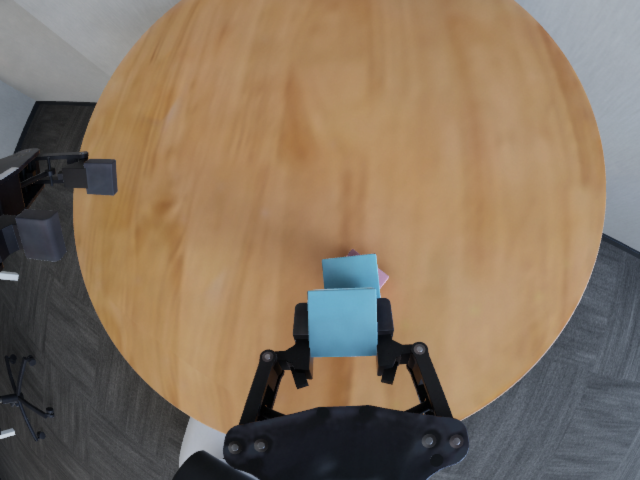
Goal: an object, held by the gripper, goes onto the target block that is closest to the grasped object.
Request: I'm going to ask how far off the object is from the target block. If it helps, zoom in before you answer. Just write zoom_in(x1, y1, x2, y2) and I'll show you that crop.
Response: zoom_in(240, 260, 420, 440)
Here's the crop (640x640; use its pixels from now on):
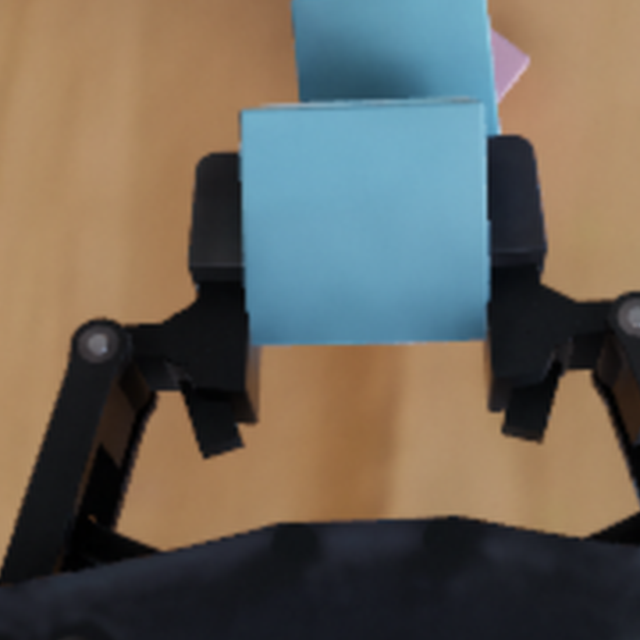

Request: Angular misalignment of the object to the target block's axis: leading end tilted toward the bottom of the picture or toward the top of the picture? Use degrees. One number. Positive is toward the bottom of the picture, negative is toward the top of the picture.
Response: -0.2

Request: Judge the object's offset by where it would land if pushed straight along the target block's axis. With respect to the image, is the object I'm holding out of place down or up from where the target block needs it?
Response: down

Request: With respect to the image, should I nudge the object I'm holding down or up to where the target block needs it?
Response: up

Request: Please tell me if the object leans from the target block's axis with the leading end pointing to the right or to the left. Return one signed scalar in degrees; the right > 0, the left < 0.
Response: -3.9

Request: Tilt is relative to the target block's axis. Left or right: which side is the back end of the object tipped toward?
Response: Right

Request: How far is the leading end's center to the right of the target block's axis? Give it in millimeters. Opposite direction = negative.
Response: -3

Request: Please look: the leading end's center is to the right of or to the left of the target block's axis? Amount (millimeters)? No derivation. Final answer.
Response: left, 3 mm

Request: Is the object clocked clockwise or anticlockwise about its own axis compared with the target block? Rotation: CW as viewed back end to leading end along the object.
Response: clockwise

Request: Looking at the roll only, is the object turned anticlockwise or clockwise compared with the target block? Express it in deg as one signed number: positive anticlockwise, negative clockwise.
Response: -3.7
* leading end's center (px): (370, 200)
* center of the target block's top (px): (395, 84)
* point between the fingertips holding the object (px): (366, 209)
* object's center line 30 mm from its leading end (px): (364, 227)

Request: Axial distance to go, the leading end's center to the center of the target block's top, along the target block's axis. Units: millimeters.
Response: Can't tell exactly when looking along the axis: about 0 to 16 mm. A side view would settle it.
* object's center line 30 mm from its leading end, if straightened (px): (347, 226)
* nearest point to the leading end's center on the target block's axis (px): (393, 84)
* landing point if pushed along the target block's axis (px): (373, 197)
